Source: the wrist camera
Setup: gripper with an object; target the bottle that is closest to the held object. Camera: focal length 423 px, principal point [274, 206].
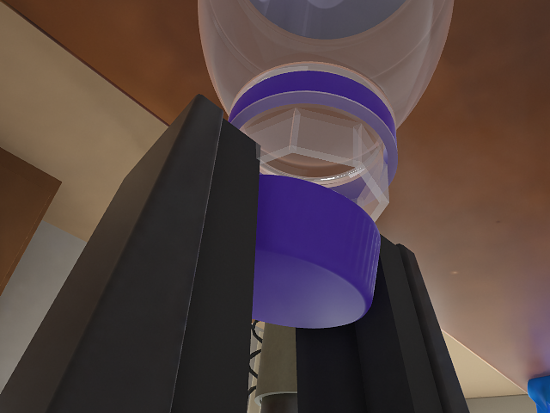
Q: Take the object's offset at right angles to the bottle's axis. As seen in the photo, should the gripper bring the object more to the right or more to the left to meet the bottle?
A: It should bring it more to the right.
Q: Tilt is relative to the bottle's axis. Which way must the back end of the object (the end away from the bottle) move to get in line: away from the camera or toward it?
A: Toward it
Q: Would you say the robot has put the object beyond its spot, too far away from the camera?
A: Yes
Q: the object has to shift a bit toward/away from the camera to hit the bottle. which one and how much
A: toward, 6.4 mm
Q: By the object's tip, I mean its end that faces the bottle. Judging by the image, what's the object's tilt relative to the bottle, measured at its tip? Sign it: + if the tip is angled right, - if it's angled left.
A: 5°
